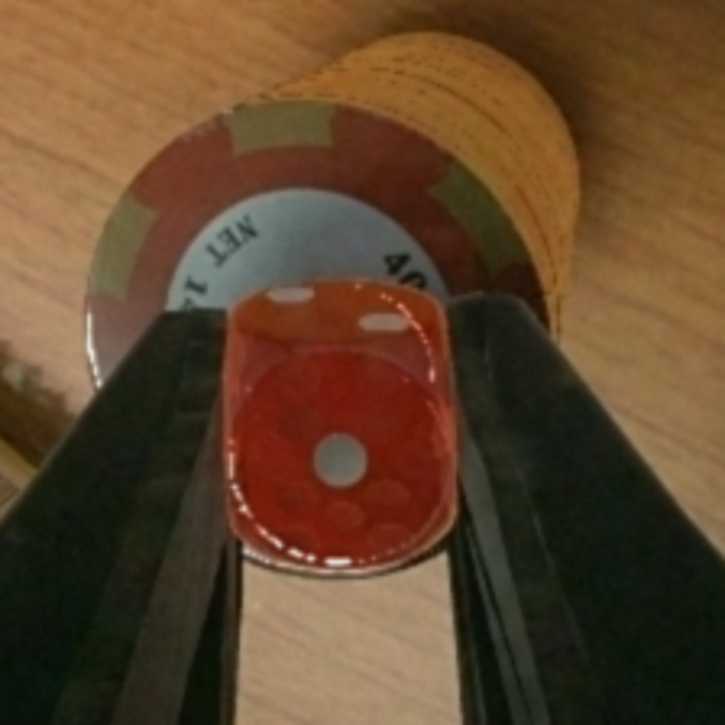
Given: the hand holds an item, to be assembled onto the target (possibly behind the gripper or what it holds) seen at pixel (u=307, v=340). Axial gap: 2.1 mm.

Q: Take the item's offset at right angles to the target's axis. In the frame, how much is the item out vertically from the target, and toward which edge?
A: 2 mm, toward the bottom edge
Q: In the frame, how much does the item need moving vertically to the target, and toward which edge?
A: 2 mm, toward the top edge
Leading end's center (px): (338, 374)
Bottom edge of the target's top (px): (307, 579)
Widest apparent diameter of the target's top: 495 px
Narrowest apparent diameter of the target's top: 453 px
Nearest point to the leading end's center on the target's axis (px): (301, 348)
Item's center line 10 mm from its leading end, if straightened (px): (308, 420)
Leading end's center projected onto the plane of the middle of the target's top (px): (344, 365)
